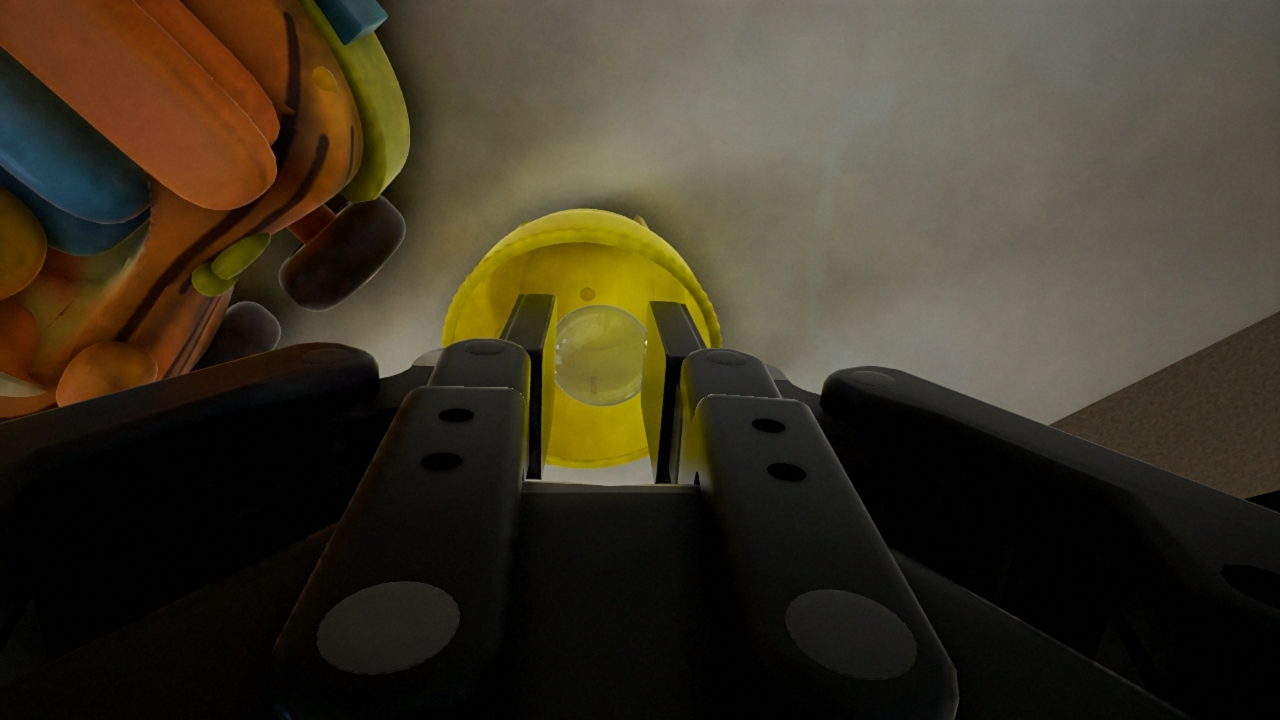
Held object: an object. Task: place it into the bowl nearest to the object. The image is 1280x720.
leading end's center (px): (601, 351)
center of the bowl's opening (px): (583, 363)
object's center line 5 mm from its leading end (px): (601, 362)
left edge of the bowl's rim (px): (452, 357)
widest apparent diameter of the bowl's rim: 258 px
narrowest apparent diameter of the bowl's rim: 218 px
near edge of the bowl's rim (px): (588, 242)
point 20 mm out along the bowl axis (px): (579, 420)
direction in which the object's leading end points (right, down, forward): [-0.05, -0.42, 0.91]
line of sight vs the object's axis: 24°
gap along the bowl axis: 4.4 mm
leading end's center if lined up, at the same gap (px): (582, 374)
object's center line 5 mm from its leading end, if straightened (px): (600, 364)
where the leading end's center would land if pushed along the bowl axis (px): (601, 340)
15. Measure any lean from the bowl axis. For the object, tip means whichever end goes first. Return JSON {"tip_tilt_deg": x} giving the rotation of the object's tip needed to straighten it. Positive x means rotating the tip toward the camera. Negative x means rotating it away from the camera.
{"tip_tilt_deg": 7}
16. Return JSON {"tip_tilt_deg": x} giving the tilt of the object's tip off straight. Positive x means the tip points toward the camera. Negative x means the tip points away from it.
{"tip_tilt_deg": -7}
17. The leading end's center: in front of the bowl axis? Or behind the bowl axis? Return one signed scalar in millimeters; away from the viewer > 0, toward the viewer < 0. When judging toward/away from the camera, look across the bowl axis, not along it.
-5.8
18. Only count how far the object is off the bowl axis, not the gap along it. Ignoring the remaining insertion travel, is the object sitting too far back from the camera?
No.
